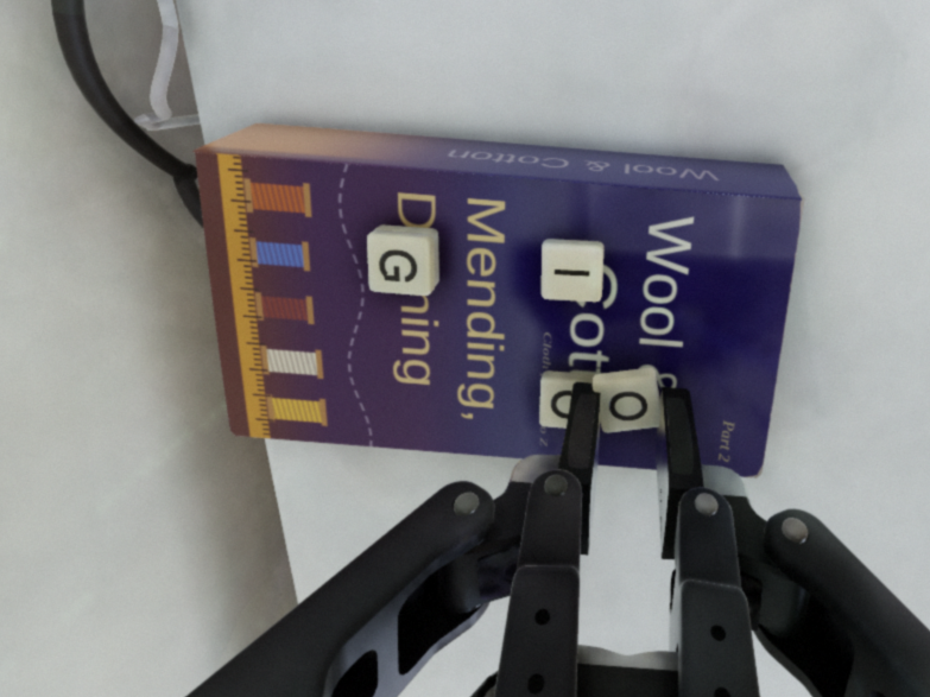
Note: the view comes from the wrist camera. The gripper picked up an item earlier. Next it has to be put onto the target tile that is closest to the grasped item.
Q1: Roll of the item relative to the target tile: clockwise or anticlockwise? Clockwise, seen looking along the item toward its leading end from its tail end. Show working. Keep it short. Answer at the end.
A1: Across its leading end, its midline runs from (597, 399) to (658, 392)
Matched to the target tile, that would run from (597, 393) to (659, 398)
So it's rolled about 14° anticlockwise
So: anticlockwise
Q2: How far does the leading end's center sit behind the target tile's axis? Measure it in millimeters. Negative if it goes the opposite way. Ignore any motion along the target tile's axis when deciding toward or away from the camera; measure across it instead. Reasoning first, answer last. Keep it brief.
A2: Leading end at (628, 396), target tile at (568, 405)
Gap along the axis ≈ 9.6 mm
Pushed straight on, it lands at (628, 377)
Its miss has a component of 34.3 px toward the viewer
Scale that way ≈ 2.65 px/mm
Offset = 34.3 / 2.65 = 12.9 mm
So: -12.9
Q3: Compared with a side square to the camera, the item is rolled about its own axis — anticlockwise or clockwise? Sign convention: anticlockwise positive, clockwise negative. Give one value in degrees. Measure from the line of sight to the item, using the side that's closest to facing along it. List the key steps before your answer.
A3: Across its leading end, its midline runs from (597, 399) to (658, 392)
Square to the camera, that would run from (597, 395) to (659, 397)
So it's rolled about 11° anticlockwise
So: 11
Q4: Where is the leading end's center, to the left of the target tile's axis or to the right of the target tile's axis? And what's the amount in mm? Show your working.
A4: Leading end at (628, 396), target tile at (568, 405)
Gap along the axis ≈ 9.6 mm
Pushed straight on, it lands at (628, 377)
Its miss has a component of 56.9 px to the right
Scale that way ≈ 3.02 px/mm
Offset = 56.9 / 3.02 = 18.8 mm
So: right, 18.8 mm
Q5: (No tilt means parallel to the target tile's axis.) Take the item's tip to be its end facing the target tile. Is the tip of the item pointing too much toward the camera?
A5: Yes
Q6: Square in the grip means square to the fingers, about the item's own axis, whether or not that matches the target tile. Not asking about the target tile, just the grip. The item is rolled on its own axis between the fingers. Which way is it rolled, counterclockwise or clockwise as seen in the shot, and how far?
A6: Counterclockwise, 14°
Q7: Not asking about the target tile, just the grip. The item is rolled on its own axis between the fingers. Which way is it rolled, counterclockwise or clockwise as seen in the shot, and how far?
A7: Counterclockwise, 14°
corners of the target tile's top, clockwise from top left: (540, 377), (598, 381), (595, 432), (538, 427)
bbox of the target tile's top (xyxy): [538, 377, 598, 432]
